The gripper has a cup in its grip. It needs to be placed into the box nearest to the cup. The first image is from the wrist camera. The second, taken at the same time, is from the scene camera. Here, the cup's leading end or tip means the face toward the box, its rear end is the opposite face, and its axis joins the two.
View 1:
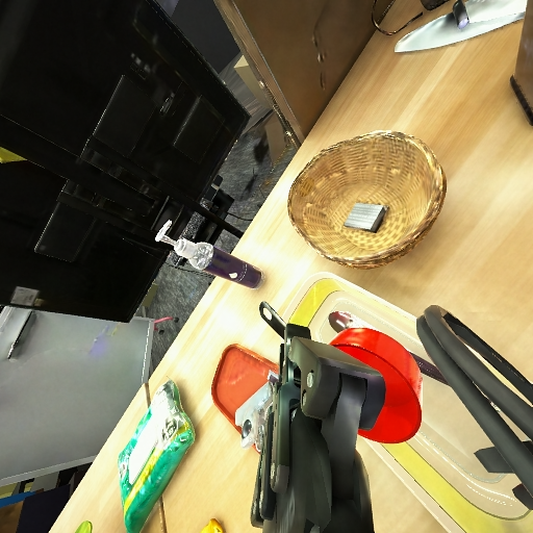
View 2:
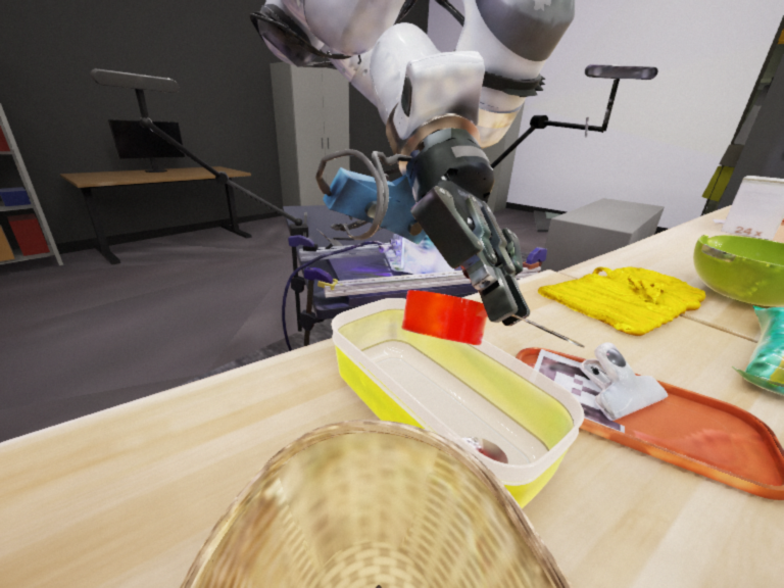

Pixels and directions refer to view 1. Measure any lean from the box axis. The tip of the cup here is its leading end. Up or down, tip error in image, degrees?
Up 30°

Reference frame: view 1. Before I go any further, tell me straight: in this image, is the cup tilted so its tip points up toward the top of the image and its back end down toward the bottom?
Yes
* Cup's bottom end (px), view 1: (370, 366)
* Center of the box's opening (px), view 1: (377, 366)
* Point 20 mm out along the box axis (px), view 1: (370, 366)
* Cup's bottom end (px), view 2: (440, 337)
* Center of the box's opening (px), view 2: (437, 355)
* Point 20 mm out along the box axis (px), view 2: (439, 337)
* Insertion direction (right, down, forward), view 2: [-0.04, 0.90, 0.43]
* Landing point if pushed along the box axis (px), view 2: (438, 356)
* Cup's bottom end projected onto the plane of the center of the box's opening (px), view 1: (376, 366)
